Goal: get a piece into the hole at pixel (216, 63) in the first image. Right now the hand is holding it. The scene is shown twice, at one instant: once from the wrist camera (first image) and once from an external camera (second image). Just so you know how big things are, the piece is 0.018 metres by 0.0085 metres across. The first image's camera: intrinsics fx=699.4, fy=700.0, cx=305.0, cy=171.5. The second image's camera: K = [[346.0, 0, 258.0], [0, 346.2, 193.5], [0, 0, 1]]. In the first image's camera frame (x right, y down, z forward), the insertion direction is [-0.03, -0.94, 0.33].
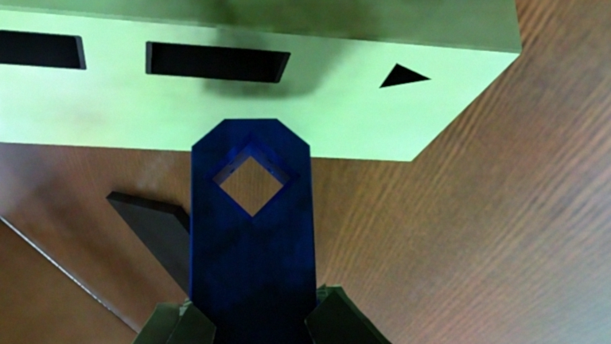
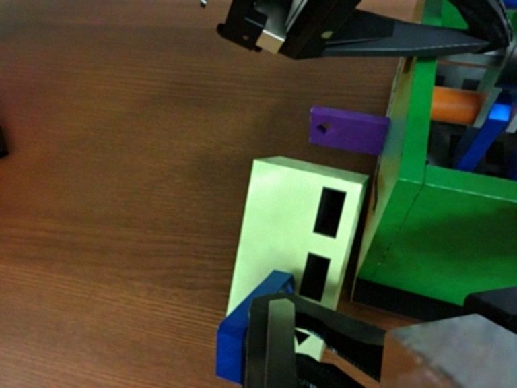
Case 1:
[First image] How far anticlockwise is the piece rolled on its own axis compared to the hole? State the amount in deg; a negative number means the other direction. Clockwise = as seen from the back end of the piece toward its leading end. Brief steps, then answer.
Across its leading end, its midline runs from (214,128) to (286,127)
Matched to the hole, that would run from (214,126) to (285,129)
So it's rolled about 8° anticlockwise
=> 8

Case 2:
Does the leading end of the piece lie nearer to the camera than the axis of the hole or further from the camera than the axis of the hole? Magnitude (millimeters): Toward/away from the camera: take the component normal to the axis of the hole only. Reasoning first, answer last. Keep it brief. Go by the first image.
The first image: leading end at (250,127), hole at (216,63)
The second image: leading end at (285,288), hole at (314,277)
Let g be the gap along the axis, d the offset away from the first image's camera, and s the offset to the right in the first image
s ≈ 5.1 mm
In the first image it looks 9.9 mm out along the axis: 0.88 g + 0.47 d - 0.01 s = 9.9
In the second image it looks -8.0 mm across the axis (right is positive): -0.92 d + 0.39 s = -8.0
Solving: g = 5.5 mm, d = 10.9 mm
=> 10.9 mm further

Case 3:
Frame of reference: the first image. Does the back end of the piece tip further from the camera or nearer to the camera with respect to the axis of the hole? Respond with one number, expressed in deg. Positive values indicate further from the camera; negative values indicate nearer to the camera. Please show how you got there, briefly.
If it were straight, the piece would be seen about 67° from end-on
It's seen about 68° from end-on
Its back end leans 68 - 67 = 1° further from the camera, so its leading end points nearer to the camera
=> 1

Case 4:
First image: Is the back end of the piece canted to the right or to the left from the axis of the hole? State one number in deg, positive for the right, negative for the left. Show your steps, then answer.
Leading end at (250,127)
30 mm back along its center line: (253,319)
If it were straight, that would be at (251,319)
The difference has a component of 2.0 px to the right
At about 6.9 px/mm, that's 2.0 / 6.9 = 0.3 mm
Its back end leans asin(0.3 / 30) = 1° that way, so its leading end points to the left
=> 1

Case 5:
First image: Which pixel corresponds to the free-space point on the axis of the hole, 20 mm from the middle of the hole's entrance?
(215,194)

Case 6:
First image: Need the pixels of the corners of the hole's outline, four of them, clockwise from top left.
(151,42), (285,53), (274,82), (150,73)

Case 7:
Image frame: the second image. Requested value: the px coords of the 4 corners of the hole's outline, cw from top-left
(308,253), (330,260), (320,300), (299,293)

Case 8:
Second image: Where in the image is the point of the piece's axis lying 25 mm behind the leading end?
(263,315)

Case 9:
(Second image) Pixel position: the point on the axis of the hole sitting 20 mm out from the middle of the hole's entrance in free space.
(303,296)

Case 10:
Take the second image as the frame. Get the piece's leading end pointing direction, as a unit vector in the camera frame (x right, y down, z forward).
[0.38, -0.14, 0.91]

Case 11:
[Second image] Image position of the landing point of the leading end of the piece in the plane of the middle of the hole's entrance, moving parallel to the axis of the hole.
(288,283)

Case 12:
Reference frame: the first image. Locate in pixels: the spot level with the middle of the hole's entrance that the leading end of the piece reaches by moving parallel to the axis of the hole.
(250,96)
